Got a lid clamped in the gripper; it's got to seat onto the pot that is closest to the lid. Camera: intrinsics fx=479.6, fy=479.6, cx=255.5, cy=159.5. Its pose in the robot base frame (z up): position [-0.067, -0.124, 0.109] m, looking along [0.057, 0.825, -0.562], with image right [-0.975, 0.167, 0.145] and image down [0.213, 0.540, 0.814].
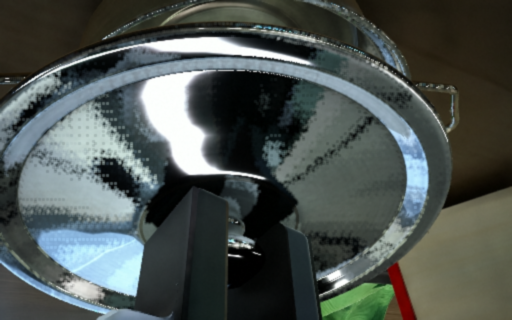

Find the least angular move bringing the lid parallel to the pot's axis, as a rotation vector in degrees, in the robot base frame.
[-7, -1, 0]
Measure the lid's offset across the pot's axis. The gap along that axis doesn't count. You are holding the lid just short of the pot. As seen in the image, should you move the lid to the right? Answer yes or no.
Yes
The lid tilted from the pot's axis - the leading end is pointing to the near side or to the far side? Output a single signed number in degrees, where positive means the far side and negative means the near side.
7.1
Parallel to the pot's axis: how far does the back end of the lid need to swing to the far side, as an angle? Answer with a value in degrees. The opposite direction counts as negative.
7.1
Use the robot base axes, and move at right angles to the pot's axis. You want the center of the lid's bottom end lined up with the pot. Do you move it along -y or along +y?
+y
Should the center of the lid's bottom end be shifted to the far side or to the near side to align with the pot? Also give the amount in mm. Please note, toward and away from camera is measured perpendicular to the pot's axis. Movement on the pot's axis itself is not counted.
17.1 mm to the far side
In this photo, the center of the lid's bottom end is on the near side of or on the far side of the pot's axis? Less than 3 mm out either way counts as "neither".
near side
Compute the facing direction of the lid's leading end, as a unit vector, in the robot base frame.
[-0.03, 0.13, -0.99]
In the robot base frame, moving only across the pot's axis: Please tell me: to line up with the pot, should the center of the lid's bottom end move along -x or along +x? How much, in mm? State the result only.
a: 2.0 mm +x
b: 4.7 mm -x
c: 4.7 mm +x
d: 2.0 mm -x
b
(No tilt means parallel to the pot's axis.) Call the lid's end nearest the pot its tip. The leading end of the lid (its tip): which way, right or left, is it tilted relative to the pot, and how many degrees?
Right, 2.5°
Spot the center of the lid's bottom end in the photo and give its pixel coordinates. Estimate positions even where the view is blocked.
(220, 217)
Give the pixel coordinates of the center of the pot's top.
(238, 142)
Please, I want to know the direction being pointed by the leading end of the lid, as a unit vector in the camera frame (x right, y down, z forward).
[-0.10, -0.74, 0.66]
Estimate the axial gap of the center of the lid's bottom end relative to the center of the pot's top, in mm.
32.3
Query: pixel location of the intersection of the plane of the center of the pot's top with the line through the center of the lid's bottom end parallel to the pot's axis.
(207, 106)
